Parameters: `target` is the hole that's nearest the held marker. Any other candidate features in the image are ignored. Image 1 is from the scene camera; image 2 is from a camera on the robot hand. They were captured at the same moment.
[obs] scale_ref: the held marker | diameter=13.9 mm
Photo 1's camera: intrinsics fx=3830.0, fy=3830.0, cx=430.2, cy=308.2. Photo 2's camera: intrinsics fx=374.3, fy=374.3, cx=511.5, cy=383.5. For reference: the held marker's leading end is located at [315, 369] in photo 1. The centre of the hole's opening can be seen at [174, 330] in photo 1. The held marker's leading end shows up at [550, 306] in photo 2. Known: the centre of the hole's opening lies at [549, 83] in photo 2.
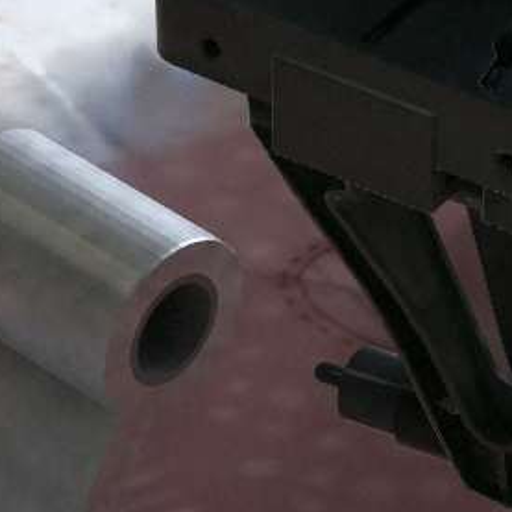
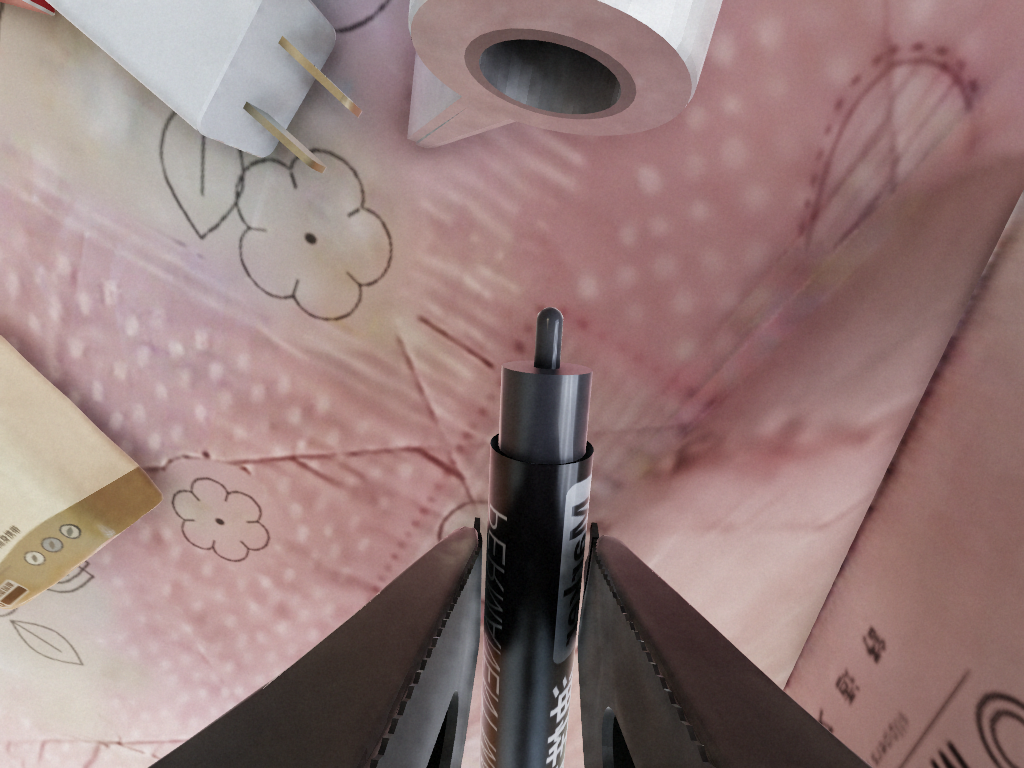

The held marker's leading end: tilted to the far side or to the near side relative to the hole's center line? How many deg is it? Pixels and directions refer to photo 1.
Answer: 1° to the near side
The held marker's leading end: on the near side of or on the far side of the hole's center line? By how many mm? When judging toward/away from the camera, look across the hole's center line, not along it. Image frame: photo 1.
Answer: 1.8 mm to the far side
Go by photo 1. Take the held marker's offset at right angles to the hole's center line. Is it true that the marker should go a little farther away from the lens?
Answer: No
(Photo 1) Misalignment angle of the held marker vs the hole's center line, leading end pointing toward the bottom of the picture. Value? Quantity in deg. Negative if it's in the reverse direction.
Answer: +11
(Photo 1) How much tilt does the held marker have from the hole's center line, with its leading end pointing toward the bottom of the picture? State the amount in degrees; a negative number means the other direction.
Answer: +11
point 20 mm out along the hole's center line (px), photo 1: [270, 388]
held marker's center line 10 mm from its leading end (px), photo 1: [371, 387]
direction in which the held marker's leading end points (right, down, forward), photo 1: [-0.85, -0.27, 0.45]
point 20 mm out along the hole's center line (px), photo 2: [513, 265]
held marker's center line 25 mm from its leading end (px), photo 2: [538, 490]
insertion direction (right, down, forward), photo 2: [0.20, -0.93, -0.31]
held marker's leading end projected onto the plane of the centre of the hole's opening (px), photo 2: [603, 83]
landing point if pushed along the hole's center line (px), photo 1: [200, 300]
